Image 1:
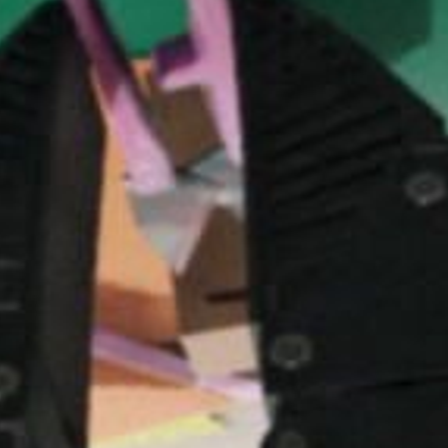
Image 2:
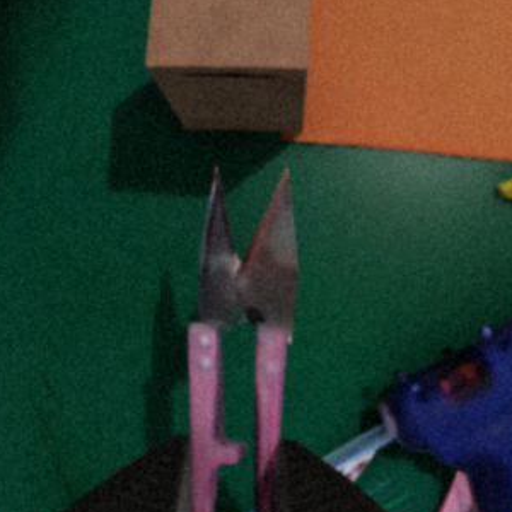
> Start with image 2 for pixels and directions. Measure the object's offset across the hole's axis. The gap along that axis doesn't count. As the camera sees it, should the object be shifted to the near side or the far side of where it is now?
the far side

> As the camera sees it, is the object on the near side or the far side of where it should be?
the near side

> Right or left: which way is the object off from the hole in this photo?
It's off to the right.

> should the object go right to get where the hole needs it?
no

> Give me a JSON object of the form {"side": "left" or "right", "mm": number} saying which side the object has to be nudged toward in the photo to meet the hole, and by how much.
{"side": "left", "mm": 6.6}
